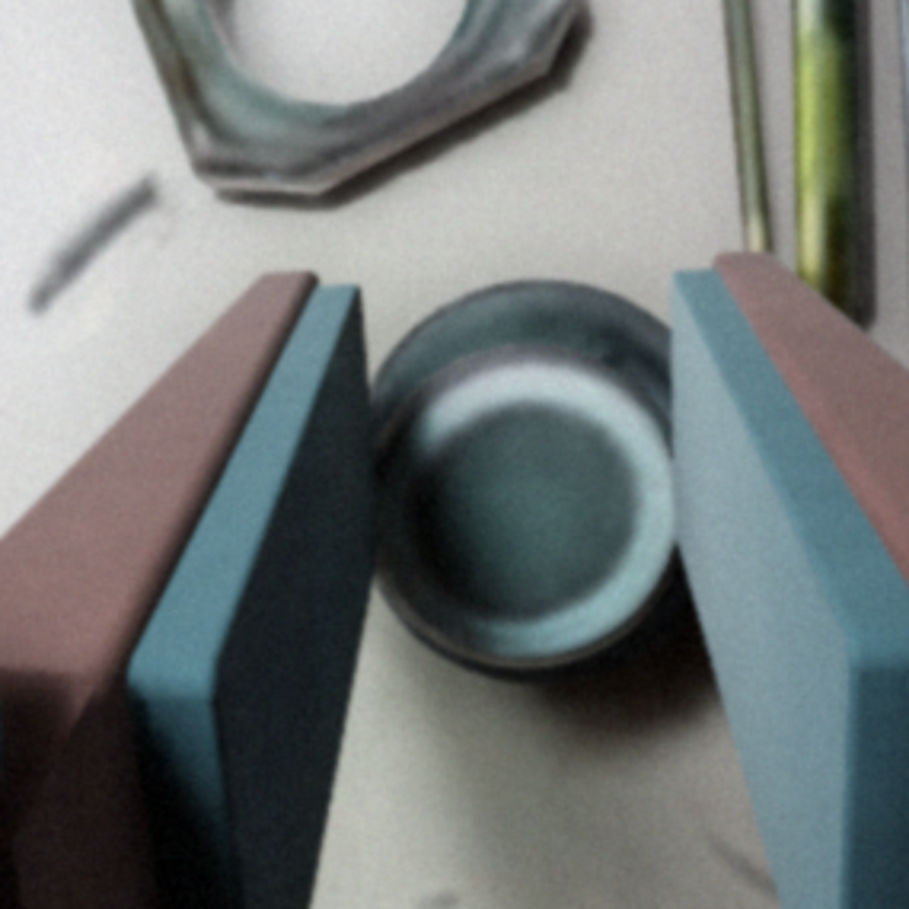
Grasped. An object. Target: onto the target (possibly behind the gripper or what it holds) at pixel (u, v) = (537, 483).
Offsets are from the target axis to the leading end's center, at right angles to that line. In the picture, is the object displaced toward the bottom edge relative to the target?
Yes
